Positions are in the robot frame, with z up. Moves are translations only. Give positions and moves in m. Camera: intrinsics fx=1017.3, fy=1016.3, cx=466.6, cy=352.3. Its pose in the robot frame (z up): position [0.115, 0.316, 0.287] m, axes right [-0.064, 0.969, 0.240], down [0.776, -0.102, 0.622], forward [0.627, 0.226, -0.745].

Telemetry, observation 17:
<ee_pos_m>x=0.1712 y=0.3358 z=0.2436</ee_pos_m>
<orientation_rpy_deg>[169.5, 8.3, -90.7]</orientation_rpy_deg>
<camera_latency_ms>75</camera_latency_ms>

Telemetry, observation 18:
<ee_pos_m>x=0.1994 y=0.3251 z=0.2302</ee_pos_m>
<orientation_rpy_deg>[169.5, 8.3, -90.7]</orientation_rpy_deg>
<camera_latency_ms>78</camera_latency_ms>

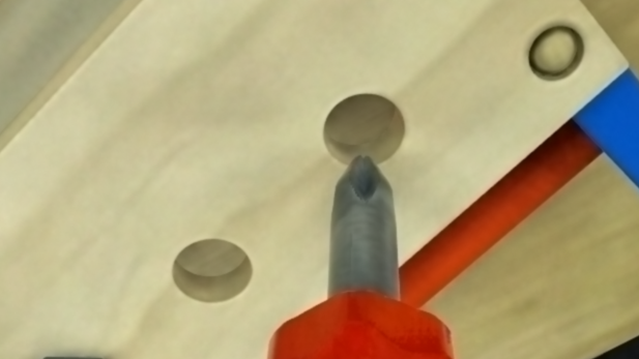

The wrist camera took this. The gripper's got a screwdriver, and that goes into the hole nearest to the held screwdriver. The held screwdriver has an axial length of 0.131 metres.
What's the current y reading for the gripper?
0.3251 m

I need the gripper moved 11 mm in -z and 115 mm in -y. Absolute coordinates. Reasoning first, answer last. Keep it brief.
Now at x=0.1994 y=0.3251 z=0.2302
Move by x=0.0000 y=-0.1150 z=-0.0110
x: 0.1994 + 0.0000 = 0.1994
y: 0.3251 - 0.1150 = 0.2101
z: 0.2302 - 0.0110 = 0.2192
Answer: x=0.1994 y=0.2101 z=0.2192

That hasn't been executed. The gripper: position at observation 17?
x=0.1712 y=0.3358 z=0.2436

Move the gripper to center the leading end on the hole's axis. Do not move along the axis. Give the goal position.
x=0.2002 y=0.3276 z=0.2302
